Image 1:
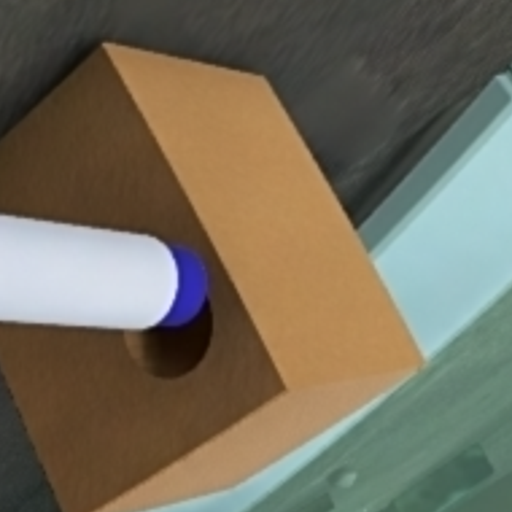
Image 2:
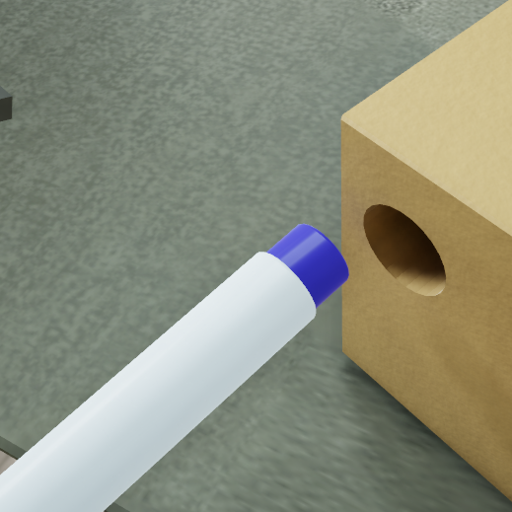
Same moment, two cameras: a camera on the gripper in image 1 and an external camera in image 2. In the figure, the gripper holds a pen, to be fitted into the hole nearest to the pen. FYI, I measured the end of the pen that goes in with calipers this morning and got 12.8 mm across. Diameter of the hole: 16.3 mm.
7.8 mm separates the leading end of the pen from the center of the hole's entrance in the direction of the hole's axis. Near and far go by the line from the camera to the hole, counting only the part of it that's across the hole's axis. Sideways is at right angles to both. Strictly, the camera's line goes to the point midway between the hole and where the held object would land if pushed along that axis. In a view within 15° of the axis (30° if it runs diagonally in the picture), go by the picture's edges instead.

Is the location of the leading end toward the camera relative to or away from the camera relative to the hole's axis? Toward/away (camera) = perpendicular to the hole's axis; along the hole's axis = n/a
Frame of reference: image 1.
Toward
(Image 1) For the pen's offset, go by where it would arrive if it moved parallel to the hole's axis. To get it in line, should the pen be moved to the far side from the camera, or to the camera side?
To the far side from the camera, 7.1 mm.
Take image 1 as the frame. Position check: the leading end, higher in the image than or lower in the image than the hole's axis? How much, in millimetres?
5.3 mm higher
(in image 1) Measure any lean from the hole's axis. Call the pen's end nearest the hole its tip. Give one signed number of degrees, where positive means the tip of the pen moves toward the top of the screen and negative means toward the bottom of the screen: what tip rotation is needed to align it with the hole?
5
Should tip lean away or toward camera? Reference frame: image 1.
away
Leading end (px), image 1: [177, 286]
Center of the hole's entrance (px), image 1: [167, 323]
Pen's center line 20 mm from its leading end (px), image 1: [84, 276]
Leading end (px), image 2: [324, 250]
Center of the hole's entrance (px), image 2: [403, 250]
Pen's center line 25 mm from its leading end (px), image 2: [202, 358]
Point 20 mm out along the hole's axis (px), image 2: [304, 328]
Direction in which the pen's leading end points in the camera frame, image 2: [0.74, -0.60, 0.30]
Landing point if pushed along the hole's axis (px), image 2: [360, 223]
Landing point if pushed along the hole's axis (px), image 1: [205, 285]
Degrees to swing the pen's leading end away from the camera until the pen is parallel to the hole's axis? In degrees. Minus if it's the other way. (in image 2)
5
